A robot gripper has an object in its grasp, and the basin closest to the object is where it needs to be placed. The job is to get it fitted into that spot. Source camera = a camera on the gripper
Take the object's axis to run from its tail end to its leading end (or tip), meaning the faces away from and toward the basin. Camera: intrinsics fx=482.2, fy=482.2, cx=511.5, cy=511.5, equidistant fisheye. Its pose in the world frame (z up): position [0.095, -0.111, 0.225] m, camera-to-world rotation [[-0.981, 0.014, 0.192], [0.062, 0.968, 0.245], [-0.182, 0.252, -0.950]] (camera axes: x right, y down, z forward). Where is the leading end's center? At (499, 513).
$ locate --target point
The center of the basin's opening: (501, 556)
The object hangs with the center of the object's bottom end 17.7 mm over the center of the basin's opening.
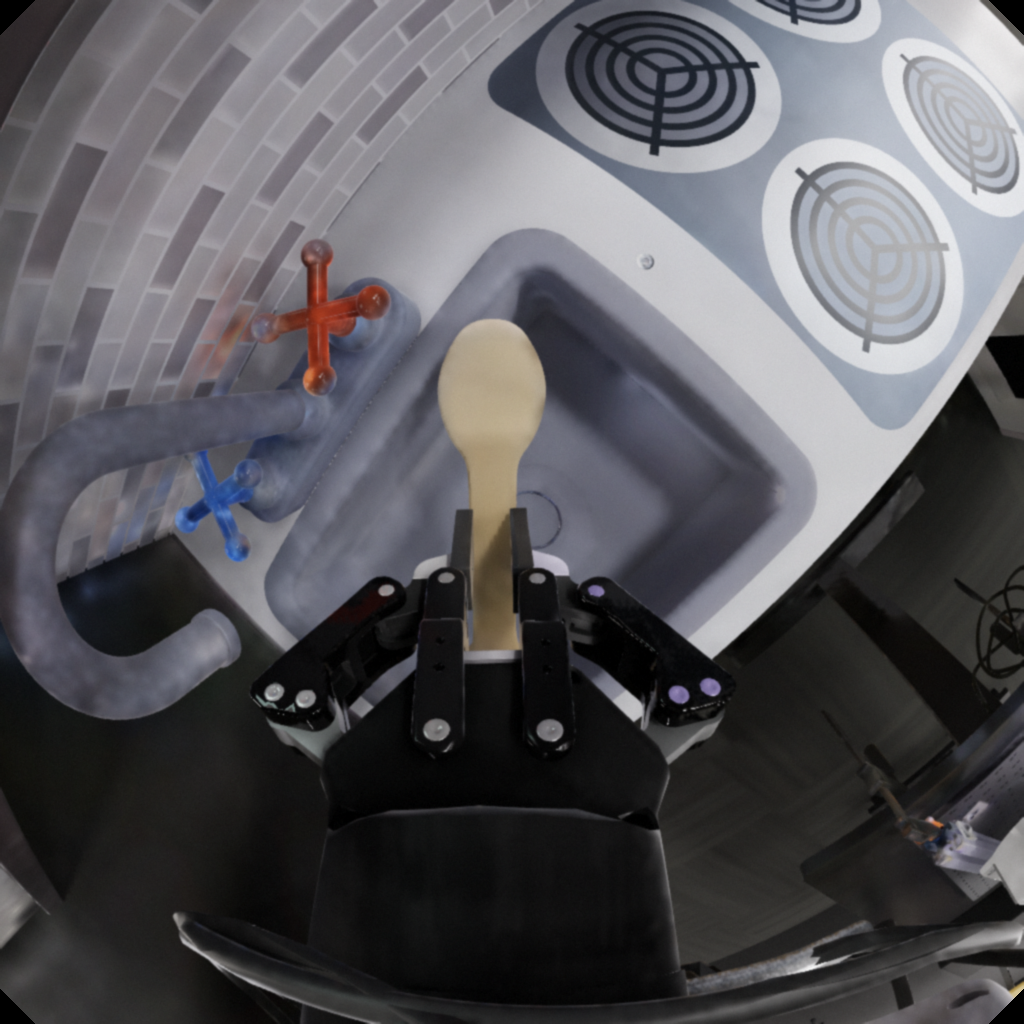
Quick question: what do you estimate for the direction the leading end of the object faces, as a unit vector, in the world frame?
[0.21, 0.12, -0.97]
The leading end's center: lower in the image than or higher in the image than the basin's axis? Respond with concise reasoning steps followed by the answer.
Leading end at (499, 513), basin at (501, 556)
Gap along the axis ≈ 17.7 mm
Pushed straight in, it lands at (507, 503)
Its miss has a component of 53.2 px up in the image
Scale that way ≈ 2.12 px/mm
Offset = 53.2 / 2.12 = 25.1 mm
Final answer: Higher
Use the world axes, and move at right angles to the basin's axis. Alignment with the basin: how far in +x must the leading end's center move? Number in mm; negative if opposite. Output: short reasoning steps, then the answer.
Move right ≈ -2.8 mm, along [-1.00, 0.06, 0.00]
Move down in the image ≈ 25.1 mm, along [0.06, 1.00, 0.00]
x: -2.8 × -1.0 + 25.1 × 0.06 = 4.3 mm
Final answer: 4.3
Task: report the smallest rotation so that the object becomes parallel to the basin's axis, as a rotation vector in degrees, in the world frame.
[-7, 12, 0]
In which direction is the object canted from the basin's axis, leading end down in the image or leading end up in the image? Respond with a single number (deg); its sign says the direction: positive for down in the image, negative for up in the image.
8
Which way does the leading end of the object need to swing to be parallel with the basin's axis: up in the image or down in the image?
Up
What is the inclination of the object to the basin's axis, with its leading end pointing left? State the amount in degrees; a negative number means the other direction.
12
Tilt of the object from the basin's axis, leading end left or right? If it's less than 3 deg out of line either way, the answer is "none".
Left
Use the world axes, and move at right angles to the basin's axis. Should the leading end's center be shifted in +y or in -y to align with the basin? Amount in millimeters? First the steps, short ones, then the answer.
Move right ≈ -2.8 mm, along [-1.00, 0.06, 0.00]
Move down in the image ≈ 25.1 mm, along [0.06, 1.00, 0.00]
y: -2.8 × 0.06 + 25.1 × 1.0 = 24.9 mm
Final answer: 24.9 mm +y
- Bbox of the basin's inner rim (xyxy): [276, 247, 797, 769]
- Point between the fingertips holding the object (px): (493, 529)
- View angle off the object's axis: 7 deg
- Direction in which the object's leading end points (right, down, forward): [-0.02, -0.12, 0.99]
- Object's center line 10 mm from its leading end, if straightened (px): (493, 520)
